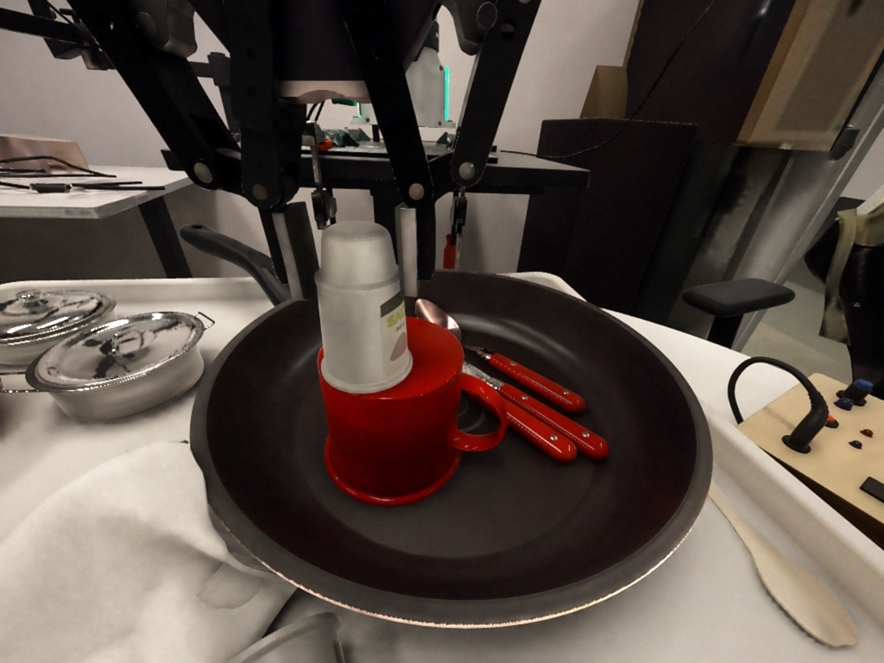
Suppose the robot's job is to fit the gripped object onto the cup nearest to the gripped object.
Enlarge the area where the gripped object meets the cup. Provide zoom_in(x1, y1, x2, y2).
zoom_in(150, 150, 590, 590)
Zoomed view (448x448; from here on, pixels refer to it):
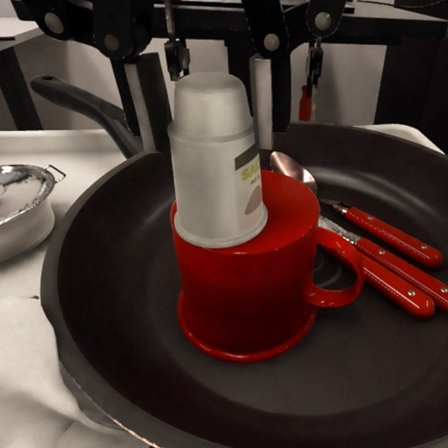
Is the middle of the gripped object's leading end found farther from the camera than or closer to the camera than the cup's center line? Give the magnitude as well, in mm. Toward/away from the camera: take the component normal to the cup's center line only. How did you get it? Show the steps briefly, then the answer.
Lower end at [222, 217], cup at [247, 203]
Gap along the axis ≈ 0.4 mm
Pushed straight on, it lands at [222, 218]
Its miss has a component of 13.0 px closer to the camera
Scale that way ≈ 1.09 px/mm
Offset = 13.0 / 1.09 = 11.9 mm
So: closer, 11.9 mm
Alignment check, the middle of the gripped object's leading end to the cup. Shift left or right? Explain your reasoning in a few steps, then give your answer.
Lower end at [222, 217], cup at [247, 203]
Gap along the axis ≈ 0.4 mm
Pushed straight on, it lands at [222, 218]
Its miss has a component of 25.9 px left
Scale that way ≈ 1.9 px/mm
Offset = 25.9 / 1.9 = 13.6 mm
So: right
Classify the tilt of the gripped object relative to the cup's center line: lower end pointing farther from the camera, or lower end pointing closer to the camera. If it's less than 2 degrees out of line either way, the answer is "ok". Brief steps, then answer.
If it were straight, the gripped object would be seen about 53° from end-on
It's seen about 53° from end-on
Its top leans 53 - 53 = 0°
So: ok
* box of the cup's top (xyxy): [170, 168, 320, 254]
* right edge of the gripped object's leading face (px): [267, 214]
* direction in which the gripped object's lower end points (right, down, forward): [-0.04, 0.85, 0.53]
